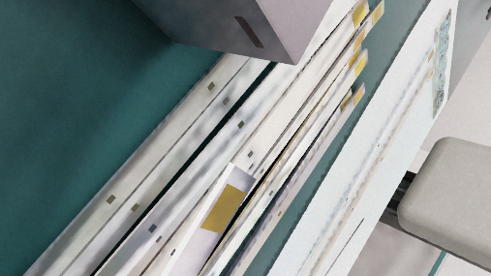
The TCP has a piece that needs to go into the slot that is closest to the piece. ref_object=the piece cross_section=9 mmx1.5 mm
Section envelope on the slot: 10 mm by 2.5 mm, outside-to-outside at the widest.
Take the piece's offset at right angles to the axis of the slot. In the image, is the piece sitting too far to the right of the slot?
Yes
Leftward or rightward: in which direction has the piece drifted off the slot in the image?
Rightward
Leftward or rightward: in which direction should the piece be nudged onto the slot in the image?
Leftward
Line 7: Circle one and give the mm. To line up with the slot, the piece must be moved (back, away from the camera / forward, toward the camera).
Back, away from the camera, 3.8 mm
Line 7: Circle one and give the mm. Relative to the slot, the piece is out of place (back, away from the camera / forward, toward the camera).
Forward, toward the camera, 3.8 mm
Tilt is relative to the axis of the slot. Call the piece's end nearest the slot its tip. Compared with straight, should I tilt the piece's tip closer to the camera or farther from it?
Farther from the camera.
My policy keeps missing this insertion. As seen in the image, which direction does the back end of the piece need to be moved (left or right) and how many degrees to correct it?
Right, 2 degrees
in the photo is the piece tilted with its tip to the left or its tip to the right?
right
